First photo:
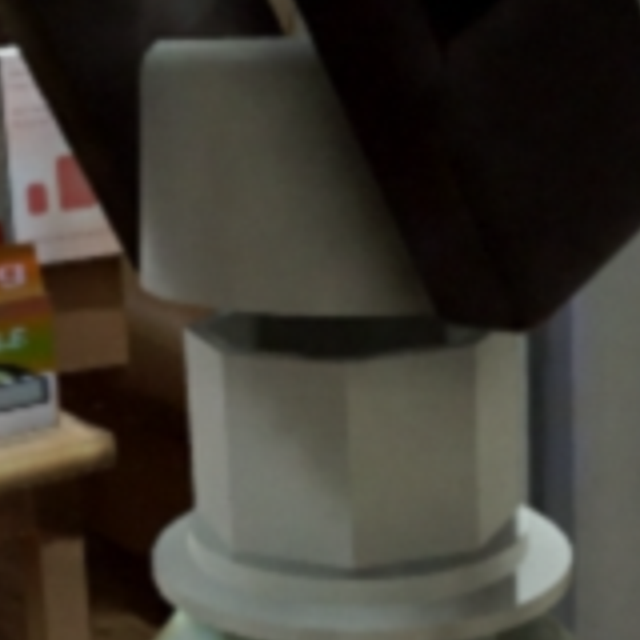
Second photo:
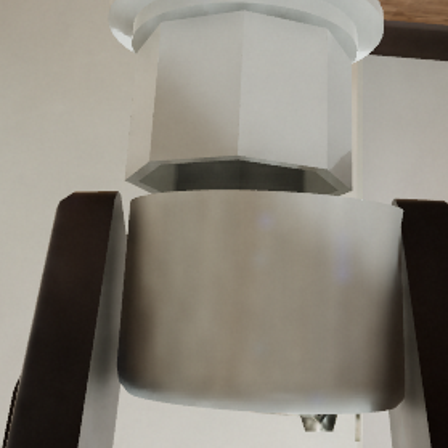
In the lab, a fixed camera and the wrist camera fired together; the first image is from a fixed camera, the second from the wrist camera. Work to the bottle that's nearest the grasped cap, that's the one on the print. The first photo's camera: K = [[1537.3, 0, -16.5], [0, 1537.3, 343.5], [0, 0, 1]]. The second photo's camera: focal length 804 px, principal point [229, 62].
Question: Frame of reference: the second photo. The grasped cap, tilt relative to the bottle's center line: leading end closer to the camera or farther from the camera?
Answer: Closer
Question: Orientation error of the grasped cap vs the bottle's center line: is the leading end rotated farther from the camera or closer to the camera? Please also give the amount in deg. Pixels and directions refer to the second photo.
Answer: 5 degrees closer
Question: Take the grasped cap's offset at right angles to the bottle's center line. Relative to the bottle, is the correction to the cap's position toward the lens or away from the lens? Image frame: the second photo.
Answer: Toward the lens
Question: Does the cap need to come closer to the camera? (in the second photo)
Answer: Yes.
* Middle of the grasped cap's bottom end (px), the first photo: [333, 283]
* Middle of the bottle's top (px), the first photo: [345, 319]
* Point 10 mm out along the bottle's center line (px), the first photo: [341, 189]
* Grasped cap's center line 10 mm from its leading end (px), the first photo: [335, 156]
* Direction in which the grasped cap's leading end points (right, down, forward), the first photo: [0.02, 0.98, 0.19]
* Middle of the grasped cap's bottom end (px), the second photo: [267, 210]
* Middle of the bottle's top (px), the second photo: [238, 187]
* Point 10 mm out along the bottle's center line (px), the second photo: [233, 281]
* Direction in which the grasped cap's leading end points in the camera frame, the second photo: [0.05, -0.95, 0.29]
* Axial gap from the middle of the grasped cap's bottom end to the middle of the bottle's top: 2.0 mm
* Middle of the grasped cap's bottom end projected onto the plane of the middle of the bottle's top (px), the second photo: [267, 192]
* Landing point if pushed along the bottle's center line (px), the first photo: [333, 308]
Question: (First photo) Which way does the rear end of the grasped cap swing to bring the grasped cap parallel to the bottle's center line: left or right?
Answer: Left
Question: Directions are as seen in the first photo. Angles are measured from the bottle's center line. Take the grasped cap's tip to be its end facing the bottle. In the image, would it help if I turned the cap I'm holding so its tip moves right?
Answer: Yes
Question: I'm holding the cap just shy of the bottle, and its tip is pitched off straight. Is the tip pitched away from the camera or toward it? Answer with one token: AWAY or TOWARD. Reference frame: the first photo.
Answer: TOWARD
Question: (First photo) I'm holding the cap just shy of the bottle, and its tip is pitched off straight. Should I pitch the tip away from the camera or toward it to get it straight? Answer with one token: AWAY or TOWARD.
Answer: AWAY
